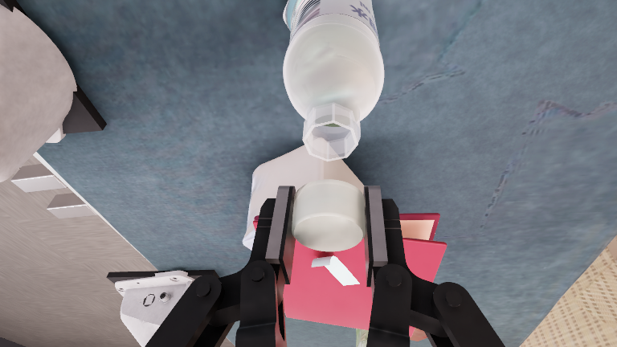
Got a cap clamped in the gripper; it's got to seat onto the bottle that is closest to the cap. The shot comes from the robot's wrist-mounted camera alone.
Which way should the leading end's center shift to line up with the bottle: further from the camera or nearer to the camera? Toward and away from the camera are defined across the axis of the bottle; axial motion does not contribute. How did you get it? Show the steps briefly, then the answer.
Leading end at (329, 201), bottle at (330, 142)
Gap along the axis ≈ 25.8 mm
Pushed straight on, it lands at (329, 160)
Its miss has a component of 18.3 px further from the camera
Scale that way ≈ 1.48 px/mm
Offset = 18.3 / 1.48 = 12.4 mm
Answer: nearer
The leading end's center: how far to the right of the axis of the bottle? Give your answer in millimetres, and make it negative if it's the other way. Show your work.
Leading end at (329, 201), bottle at (330, 142)
Gap along the axis ≈ 25.8 mm
Pushed straight on, it lands at (329, 160)
Its miss has a component of 0.6 px to the left
Scale that way ≈ 2.07 px/mm
Offset = 0.6 / 2.07 = 0.3 mm
Answer: -0.3
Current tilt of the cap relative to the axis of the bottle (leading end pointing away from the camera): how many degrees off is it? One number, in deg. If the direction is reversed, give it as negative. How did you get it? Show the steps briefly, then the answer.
If it were straight, the cap would be seen about 53° from end-on
It's seen about 54° from end-on
Its tail end leans 54 - 53 = 1° further from the camera, so its leading end points nearer to the camera
Answer: -1
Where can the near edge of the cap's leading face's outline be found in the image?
(329, 179)
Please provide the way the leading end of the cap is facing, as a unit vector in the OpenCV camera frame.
[0.06, -0.76, 0.65]
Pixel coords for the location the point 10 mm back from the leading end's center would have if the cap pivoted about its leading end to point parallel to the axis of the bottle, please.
(328, 220)
